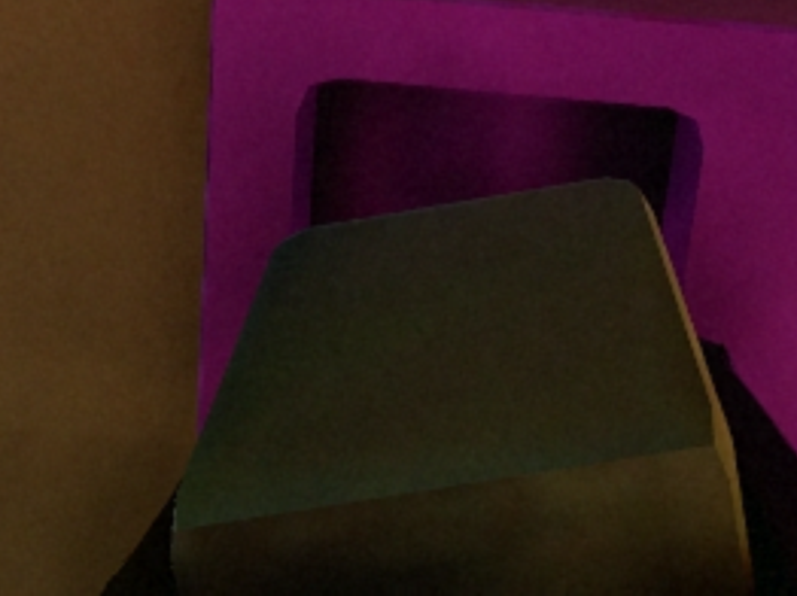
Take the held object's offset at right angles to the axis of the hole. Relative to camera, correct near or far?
Near
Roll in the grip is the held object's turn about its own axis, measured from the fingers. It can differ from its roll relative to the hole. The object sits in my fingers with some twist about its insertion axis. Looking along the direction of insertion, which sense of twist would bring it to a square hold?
Clockwise
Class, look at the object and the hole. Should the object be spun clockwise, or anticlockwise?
clockwise
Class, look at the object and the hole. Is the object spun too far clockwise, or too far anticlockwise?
anticlockwise
